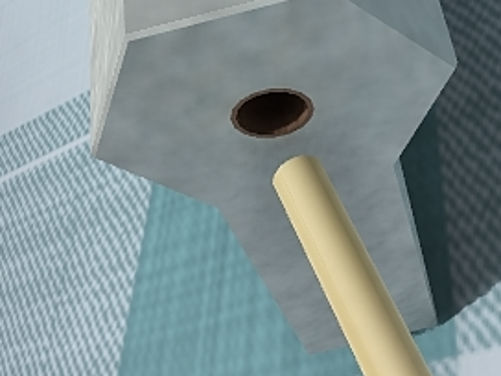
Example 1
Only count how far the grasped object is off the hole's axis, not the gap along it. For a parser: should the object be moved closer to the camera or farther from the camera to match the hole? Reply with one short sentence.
It should be moved closer to the camera.
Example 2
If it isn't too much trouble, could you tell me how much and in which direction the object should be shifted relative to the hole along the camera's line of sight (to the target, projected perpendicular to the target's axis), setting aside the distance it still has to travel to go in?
5.4 mm toward the camera
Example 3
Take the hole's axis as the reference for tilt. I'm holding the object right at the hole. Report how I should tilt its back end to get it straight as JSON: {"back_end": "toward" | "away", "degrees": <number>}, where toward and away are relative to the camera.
{"back_end": "away", "degrees": 2}
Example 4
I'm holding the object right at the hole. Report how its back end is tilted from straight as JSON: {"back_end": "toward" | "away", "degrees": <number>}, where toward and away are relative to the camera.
{"back_end": "toward", "degrees": 2}
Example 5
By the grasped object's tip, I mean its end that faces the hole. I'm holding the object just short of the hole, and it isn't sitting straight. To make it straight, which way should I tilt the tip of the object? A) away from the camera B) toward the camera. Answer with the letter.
B
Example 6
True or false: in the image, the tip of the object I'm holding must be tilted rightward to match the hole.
True
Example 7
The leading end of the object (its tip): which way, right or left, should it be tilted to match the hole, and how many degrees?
Right, 15°
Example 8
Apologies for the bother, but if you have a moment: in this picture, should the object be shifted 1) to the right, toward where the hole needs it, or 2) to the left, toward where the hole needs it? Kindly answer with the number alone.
2
